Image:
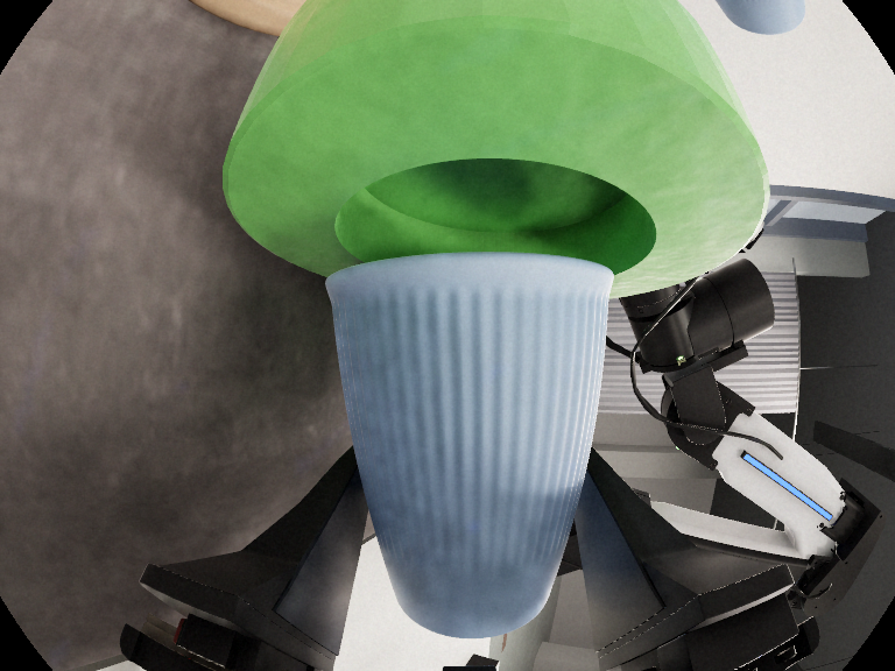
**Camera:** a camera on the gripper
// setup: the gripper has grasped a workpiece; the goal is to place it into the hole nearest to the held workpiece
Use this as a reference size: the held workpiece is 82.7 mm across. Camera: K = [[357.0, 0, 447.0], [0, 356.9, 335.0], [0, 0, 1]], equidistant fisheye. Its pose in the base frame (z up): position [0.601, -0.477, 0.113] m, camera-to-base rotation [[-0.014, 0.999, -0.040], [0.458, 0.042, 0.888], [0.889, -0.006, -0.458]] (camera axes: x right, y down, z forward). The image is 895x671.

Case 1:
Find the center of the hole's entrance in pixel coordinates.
(495, 250)
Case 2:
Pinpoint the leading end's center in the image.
(469, 279)
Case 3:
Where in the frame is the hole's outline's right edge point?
(641, 261)
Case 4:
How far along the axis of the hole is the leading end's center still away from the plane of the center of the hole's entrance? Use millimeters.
7.0 mm
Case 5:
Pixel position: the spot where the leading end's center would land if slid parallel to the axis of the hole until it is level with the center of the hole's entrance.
(470, 256)
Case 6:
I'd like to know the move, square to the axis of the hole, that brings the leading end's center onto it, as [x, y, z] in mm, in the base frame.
[-0.3, -3.3, 9.1]
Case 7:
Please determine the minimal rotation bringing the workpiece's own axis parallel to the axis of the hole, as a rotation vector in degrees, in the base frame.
[0, 0, -10]
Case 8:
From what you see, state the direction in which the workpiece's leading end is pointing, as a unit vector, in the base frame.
[-1.00, -0.08, 0.00]
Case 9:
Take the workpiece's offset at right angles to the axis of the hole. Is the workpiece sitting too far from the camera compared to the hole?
Yes
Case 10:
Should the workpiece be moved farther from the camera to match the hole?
No
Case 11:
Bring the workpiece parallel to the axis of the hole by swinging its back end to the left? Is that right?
yes
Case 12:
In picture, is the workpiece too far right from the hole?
No
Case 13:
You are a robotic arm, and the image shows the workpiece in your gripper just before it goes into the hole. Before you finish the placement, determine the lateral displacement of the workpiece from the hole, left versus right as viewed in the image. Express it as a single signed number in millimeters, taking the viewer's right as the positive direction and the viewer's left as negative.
-7.2 mm
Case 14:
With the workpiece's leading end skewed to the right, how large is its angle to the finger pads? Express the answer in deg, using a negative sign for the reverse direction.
0
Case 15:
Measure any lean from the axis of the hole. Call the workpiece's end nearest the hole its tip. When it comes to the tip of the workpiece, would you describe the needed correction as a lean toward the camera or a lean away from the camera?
Away
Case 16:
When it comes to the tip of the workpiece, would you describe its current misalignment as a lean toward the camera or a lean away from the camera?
Toward
